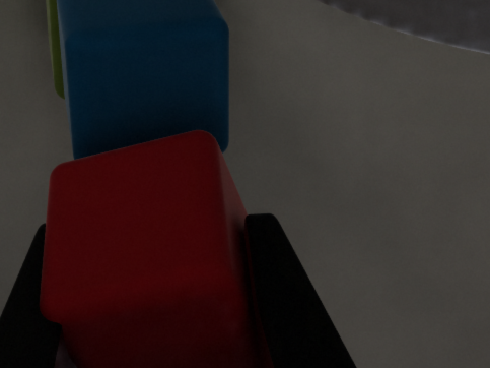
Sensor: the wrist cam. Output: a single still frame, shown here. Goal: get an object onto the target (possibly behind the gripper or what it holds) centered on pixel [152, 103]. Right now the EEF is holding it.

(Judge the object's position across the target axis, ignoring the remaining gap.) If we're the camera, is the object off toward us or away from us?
away from us
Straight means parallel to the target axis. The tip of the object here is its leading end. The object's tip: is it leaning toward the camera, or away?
toward
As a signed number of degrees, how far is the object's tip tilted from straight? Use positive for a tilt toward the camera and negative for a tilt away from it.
+12°
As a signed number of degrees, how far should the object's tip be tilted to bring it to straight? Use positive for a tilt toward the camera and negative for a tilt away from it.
-12°
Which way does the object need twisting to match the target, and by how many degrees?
Clockwise, 18°
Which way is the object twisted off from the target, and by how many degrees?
Counterclockwise, 18°
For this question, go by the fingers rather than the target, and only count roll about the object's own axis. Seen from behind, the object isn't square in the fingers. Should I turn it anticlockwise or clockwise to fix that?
clockwise
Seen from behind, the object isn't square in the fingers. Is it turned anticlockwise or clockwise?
anticlockwise
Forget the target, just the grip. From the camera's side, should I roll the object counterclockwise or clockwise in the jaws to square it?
clockwise
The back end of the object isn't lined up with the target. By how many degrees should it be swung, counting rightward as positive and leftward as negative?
+10°
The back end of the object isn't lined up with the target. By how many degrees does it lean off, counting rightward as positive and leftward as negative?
-10°
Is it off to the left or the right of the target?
left
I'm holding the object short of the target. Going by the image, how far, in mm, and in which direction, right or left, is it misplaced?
3.6 mm, left
